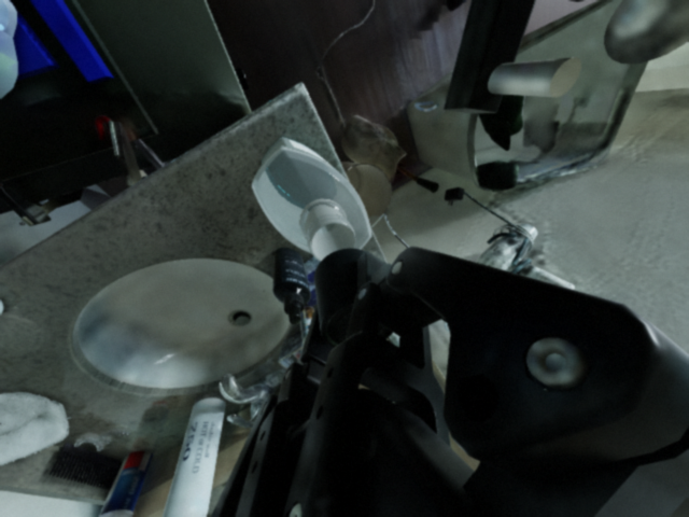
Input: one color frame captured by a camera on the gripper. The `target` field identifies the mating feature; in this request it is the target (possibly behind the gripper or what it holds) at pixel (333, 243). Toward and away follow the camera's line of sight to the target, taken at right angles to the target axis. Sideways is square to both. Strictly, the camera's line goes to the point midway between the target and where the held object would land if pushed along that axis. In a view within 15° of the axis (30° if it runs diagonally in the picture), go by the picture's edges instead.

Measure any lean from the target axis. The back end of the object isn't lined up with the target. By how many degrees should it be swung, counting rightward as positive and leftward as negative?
+6°

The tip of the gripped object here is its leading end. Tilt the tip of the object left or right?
Left

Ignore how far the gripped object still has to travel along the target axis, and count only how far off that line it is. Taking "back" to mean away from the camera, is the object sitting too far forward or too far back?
too far back
